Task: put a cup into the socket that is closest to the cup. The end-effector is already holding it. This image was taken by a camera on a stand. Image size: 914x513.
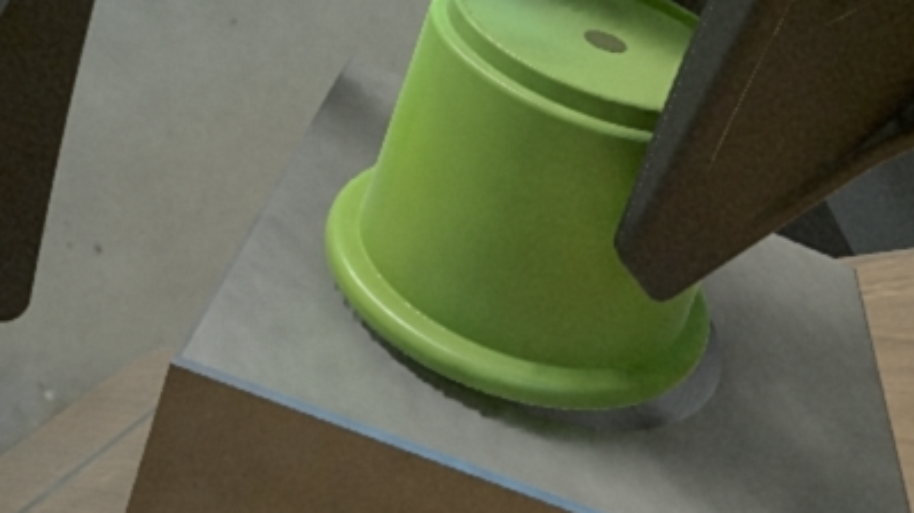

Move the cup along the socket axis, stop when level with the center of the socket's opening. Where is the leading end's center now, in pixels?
(513, 290)

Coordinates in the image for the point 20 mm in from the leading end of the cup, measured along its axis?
(567, 145)

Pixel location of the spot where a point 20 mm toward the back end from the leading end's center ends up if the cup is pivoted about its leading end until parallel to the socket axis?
(581, 151)

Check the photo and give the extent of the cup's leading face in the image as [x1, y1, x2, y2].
[323, 168, 703, 412]

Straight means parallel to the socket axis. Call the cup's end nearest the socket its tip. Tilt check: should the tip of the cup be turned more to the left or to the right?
left

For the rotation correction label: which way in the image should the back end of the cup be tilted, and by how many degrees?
Right, 5.1°

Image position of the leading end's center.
(519, 277)

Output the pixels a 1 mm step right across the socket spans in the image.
7.5

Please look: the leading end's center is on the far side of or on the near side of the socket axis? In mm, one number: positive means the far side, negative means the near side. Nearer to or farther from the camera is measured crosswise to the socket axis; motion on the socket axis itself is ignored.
-4.4

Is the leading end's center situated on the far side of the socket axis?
no

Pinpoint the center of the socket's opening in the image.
(544, 286)

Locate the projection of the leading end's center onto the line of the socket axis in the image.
(550, 273)
